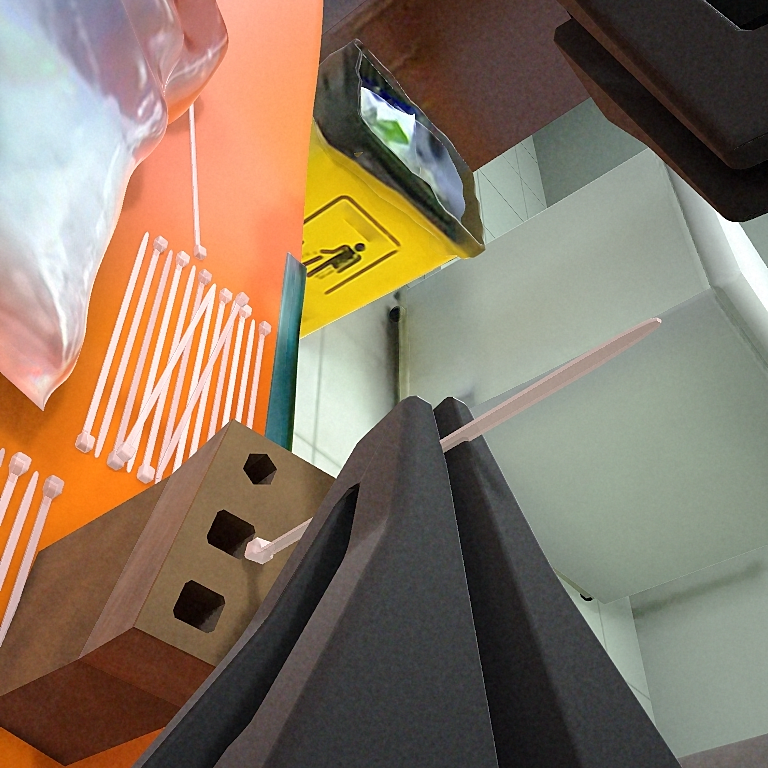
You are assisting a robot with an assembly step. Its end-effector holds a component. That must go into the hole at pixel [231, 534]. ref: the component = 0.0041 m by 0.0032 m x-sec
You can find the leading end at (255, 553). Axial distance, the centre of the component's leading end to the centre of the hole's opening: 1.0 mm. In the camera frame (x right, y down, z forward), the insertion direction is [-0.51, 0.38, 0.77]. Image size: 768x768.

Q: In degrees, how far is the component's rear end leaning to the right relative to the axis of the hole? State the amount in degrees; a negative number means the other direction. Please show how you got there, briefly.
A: Leading end at (255, 553)
50 mm back along its center line: (398, 467)
If it were straight, that would be at (401, 467)
The difference has a component of 3.0 px to the left
At about 6.38 px/mm, that's 3.0 / 6.38 = 0.5 mm
Its rear end leans asin(0.5 / 50) = 1° that way, so its leading end points to the right
Answer: -1

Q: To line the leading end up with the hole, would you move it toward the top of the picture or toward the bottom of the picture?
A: Up

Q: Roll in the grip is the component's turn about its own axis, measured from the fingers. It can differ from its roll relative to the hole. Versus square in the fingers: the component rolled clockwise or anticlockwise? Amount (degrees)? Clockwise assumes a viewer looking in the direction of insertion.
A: Anticlockwise, 5°

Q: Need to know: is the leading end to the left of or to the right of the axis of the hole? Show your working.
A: Leading end at (255, 553), hole at (231, 534)
Gap along the axis ≈ 1.0 mm
Pushed straight in, it lands at (252, 555)
Its miss has a component of 22.9 px to the right
Scale that way ≈ 5.24 px/mm
Offset = 22.9 / 5.24 = 4.4 mm
Answer: Right

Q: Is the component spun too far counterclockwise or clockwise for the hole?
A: Counterclockwise

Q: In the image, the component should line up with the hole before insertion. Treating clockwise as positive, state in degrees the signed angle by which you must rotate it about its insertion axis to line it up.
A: +8°

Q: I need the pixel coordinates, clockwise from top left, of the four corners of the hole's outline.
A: (219, 507), (257, 527), (243, 561), (204, 541)

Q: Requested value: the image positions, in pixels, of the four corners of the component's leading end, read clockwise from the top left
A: (246, 541), (267, 549), (263, 565), (242, 558)

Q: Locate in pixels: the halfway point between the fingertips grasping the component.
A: (412, 421)

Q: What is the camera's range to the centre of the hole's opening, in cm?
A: 16.7 cm

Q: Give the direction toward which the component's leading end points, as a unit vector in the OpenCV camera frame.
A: [-0.50, 0.38, 0.78]

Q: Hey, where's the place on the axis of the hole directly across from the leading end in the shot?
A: (233, 533)

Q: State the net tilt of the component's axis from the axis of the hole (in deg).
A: 1°
